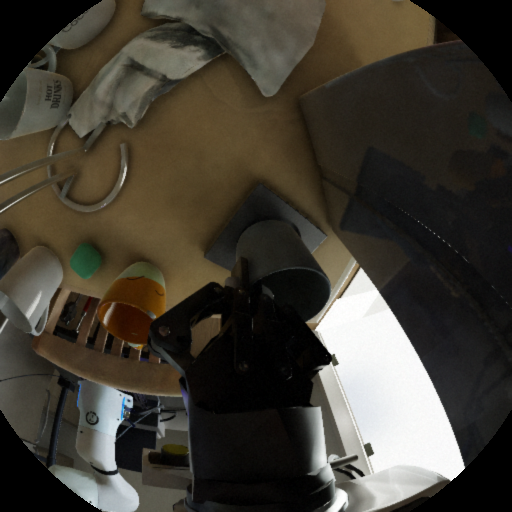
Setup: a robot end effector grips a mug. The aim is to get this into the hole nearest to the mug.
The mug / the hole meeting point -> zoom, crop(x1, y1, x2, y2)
crop(210, 180, 350, 320)
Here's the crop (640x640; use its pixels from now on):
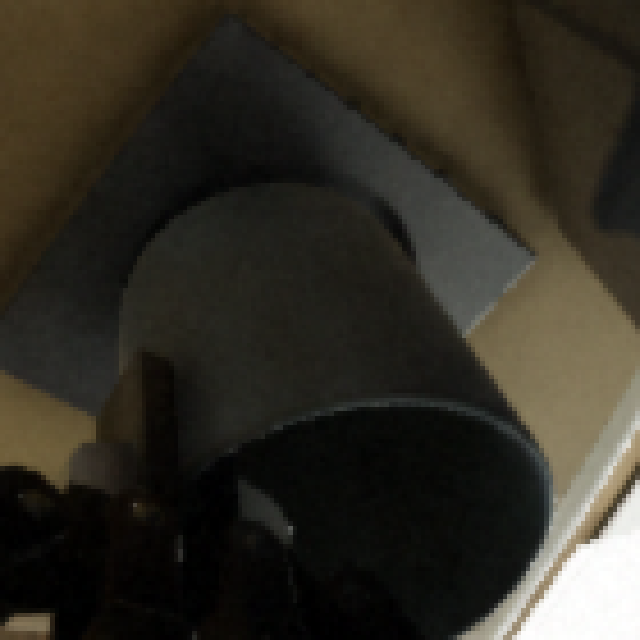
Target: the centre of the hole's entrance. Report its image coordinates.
(274, 303)
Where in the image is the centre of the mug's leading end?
(266, 312)
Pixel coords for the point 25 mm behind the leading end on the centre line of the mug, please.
(285, 369)
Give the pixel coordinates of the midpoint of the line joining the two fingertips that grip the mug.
(160, 396)
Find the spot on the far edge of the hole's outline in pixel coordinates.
(315, 412)
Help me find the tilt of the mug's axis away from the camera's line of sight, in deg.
36
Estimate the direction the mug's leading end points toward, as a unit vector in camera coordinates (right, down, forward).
[-0.14, -0.59, 0.79]
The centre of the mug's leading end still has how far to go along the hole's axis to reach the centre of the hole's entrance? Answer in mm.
11.5 mm
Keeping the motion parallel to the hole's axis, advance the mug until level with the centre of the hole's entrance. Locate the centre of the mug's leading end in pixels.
(258, 290)
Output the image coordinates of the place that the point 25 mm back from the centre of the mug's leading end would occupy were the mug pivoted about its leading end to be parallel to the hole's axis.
(286, 365)
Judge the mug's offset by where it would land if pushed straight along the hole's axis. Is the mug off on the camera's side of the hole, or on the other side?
the camera's side
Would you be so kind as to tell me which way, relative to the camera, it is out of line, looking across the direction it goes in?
Toward the camera
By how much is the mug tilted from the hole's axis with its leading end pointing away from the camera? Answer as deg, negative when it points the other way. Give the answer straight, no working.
-3
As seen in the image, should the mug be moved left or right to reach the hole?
Right
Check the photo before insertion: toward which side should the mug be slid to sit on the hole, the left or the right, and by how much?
The right, 2.8 mm
